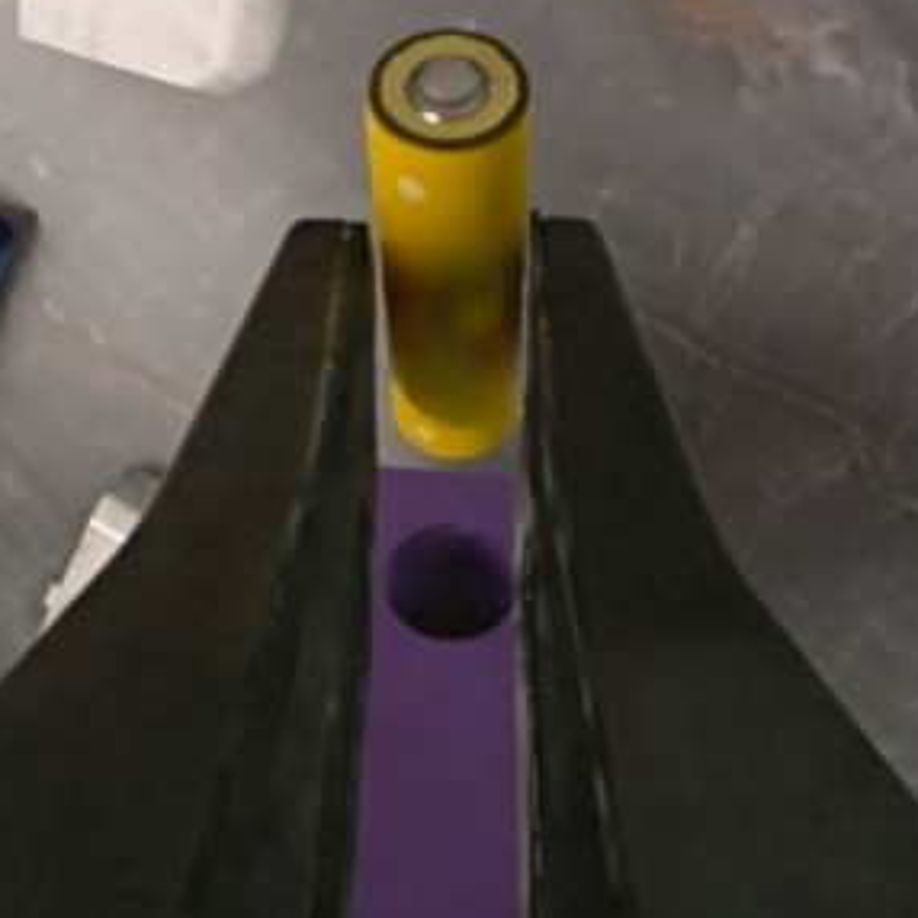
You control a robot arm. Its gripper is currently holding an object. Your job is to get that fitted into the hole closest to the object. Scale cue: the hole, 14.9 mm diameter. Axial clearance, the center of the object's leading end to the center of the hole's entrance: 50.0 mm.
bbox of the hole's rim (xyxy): [383, 522, 520, 640]
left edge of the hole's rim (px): x=382, y=578

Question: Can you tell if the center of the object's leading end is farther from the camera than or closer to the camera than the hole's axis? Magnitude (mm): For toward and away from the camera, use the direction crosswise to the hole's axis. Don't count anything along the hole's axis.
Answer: closer, 5.2 mm

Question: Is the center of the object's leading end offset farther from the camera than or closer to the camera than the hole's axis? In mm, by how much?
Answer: closer, 5.2 mm
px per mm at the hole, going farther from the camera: 7.9
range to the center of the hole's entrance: 17.4 cm
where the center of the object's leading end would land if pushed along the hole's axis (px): x=451, y=621
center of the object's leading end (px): x=456, y=412
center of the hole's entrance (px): x=451, y=580

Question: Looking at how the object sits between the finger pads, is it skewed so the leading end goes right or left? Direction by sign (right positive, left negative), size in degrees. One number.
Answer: 0.1
